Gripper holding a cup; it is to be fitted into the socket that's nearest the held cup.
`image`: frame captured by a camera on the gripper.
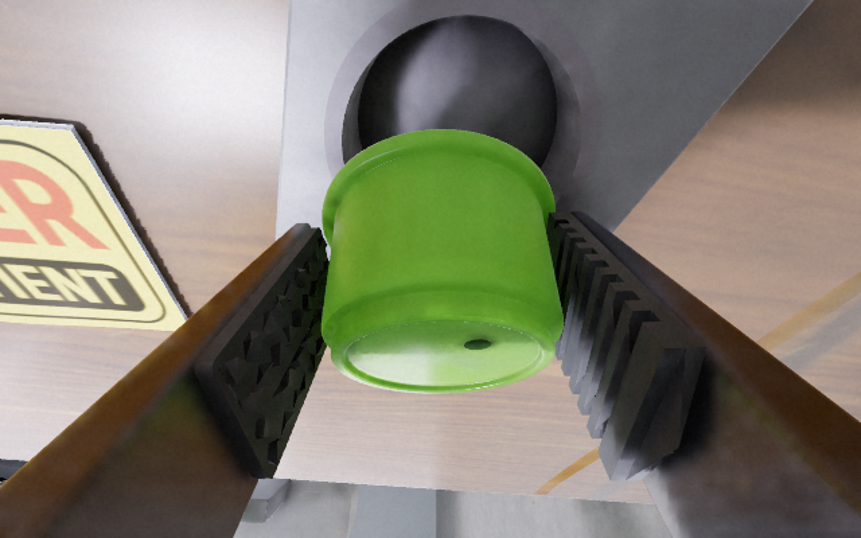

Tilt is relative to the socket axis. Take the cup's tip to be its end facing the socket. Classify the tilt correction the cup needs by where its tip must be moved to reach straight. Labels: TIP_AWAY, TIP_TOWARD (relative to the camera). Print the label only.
TIP_AWAY

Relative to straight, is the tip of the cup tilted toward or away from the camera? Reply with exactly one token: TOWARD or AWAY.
TOWARD

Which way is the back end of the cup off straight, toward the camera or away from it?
Away from the camera, by 14.7°.

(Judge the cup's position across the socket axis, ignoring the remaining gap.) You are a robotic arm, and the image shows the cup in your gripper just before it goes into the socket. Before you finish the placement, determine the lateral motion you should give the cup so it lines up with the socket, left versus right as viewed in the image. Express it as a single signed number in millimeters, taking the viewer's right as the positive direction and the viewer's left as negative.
+5.5 mm

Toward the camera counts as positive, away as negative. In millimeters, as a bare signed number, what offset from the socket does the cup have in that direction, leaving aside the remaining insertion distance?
-11.1

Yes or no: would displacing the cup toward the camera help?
Yes

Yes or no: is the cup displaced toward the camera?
No
